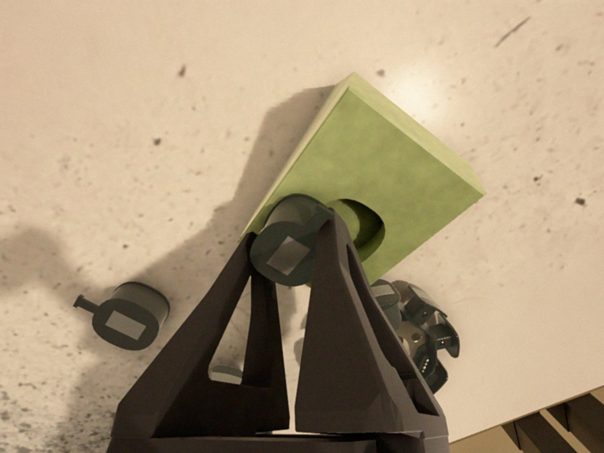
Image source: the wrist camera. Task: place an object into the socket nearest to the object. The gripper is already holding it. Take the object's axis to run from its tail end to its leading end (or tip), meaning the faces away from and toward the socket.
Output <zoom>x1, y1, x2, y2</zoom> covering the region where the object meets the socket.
<zoom>130, 80, 400, 350</zoom>
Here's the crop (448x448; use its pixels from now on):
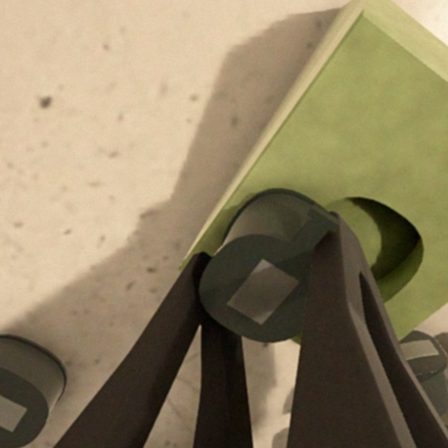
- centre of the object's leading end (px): x=280, y=242
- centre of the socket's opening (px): x=352, y=259
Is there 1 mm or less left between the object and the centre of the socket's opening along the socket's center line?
yes
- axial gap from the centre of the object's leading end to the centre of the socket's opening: 0.4 mm
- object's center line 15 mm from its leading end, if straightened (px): x=268, y=277
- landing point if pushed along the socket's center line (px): x=280, y=241
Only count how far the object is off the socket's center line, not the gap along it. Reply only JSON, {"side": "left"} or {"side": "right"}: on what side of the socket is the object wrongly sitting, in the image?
{"side": "left"}
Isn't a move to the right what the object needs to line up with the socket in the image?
Yes
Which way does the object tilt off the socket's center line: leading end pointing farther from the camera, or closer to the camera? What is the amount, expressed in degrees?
2 degrees closer
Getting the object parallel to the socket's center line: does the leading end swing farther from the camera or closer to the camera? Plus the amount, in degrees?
2 degrees farther
